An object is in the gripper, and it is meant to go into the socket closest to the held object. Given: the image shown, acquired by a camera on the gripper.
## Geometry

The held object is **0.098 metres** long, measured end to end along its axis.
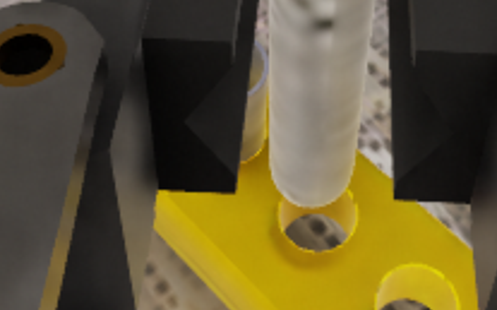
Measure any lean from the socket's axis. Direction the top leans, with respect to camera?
Away from the camera.
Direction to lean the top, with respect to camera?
Toward the camera.
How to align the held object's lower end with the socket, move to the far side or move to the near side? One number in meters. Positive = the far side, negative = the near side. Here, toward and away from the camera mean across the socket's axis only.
0.003
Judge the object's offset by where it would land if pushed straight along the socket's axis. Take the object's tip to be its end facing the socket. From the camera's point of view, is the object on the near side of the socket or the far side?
The near side.
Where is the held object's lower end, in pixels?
[311, 179]
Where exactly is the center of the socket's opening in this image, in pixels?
[318, 213]
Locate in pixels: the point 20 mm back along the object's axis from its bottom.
[314, 120]
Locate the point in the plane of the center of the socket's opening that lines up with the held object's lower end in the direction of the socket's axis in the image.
[307, 224]
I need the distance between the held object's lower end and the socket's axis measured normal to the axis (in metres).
0.003
